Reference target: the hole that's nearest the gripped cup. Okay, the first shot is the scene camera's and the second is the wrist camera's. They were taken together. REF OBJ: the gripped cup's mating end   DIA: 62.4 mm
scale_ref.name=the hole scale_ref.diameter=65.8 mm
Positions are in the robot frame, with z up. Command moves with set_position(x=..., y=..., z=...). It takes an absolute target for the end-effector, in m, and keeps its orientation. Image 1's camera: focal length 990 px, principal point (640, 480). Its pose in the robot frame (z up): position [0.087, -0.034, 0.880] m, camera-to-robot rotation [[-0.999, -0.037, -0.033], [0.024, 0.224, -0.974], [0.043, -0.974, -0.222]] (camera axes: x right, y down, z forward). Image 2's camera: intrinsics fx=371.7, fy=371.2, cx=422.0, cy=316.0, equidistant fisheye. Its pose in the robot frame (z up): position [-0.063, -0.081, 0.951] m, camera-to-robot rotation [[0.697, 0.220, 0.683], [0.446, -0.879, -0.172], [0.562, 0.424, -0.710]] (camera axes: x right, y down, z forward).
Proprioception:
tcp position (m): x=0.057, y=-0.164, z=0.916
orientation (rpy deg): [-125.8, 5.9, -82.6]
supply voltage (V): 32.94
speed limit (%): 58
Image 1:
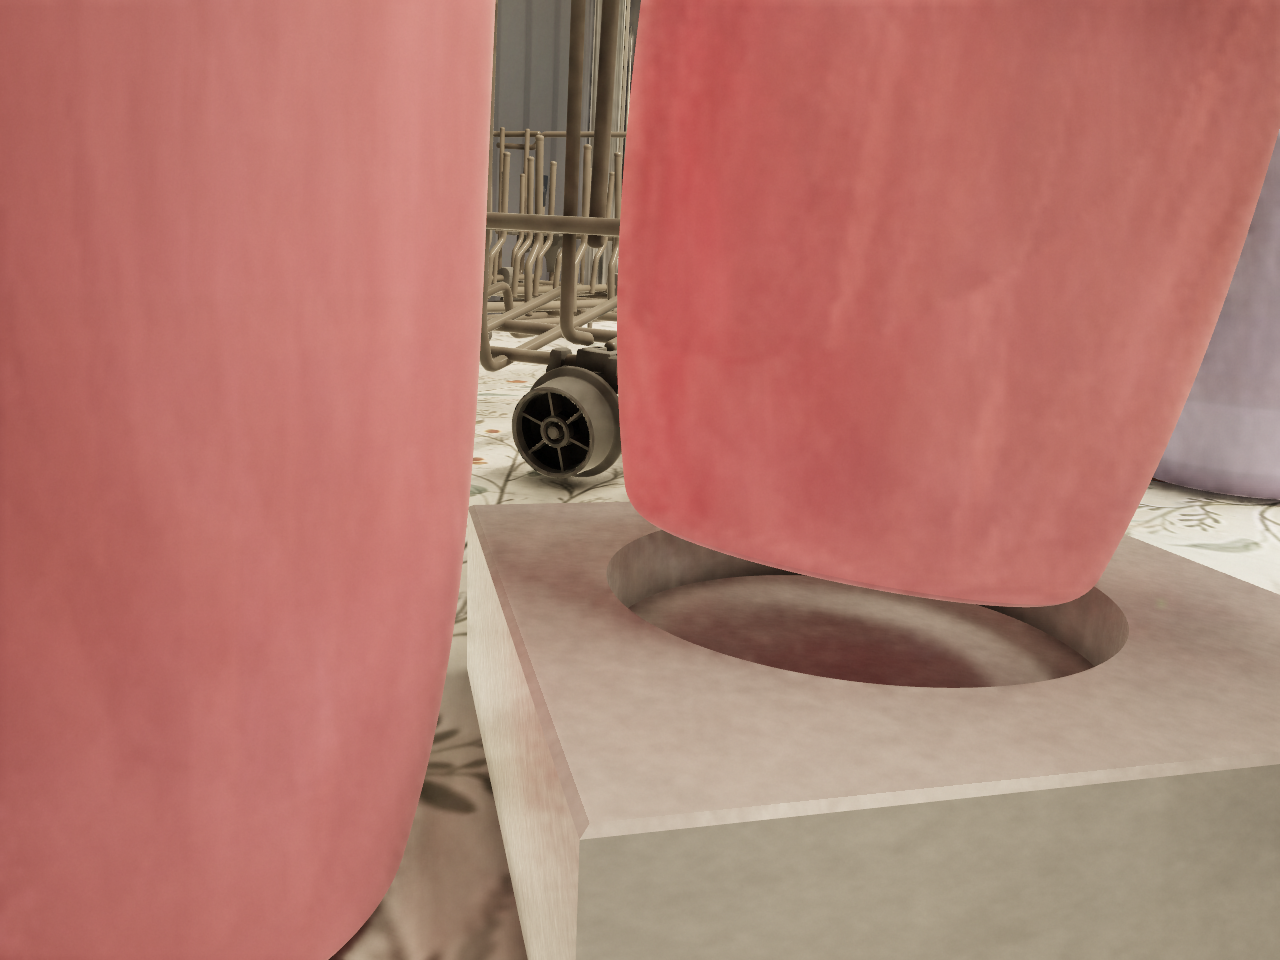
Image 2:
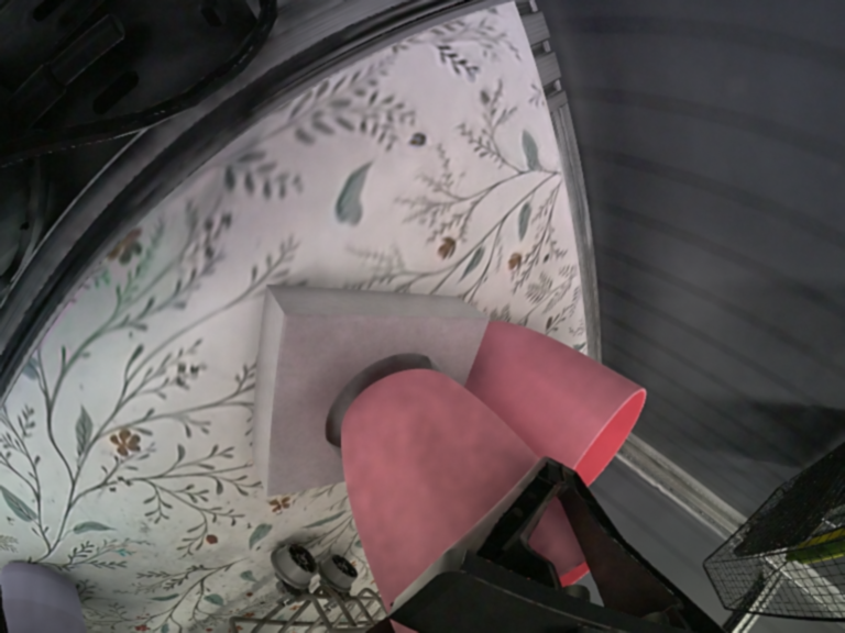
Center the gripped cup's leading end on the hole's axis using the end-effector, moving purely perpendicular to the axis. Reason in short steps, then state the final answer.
Now at x=0.057, y=-0.164, z=0.916
Move by x=-0.002, y=-0.003, z=0.000
x: 0.057 - 0.002 = 0.055
y: -0.164 - 0.003 = -0.167
z: 0.916 + 0.000 = 0.916
So: set_position(x=0.055, y=-0.167, z=0.916)

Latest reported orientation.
[-125.8, 5.9, -82.6]
